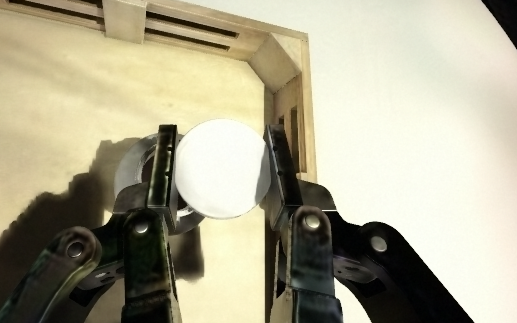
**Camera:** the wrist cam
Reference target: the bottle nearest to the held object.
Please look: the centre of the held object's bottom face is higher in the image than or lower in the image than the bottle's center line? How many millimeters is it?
Higher, 1.0 mm
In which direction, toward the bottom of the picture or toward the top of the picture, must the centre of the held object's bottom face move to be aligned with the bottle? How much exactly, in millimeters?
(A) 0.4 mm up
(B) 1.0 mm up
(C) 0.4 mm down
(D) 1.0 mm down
D
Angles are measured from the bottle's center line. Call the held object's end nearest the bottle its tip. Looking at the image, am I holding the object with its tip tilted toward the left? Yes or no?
No
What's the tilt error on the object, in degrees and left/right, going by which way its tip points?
16° right
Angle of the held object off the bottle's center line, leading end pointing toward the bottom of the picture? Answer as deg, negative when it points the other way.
2
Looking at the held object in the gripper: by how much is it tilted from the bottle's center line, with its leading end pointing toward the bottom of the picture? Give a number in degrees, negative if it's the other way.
2
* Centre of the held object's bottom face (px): (221, 170)
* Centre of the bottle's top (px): (177, 175)
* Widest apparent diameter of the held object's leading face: 94 px
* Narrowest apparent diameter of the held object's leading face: 92 px
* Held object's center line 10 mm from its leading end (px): (222, 165)
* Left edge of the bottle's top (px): (137, 174)
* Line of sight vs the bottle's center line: 12°
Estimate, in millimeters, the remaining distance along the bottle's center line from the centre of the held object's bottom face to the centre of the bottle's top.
Can't tell exactly from nearly end-on: probably 4 to 18 mm. A look from the side would settle it.
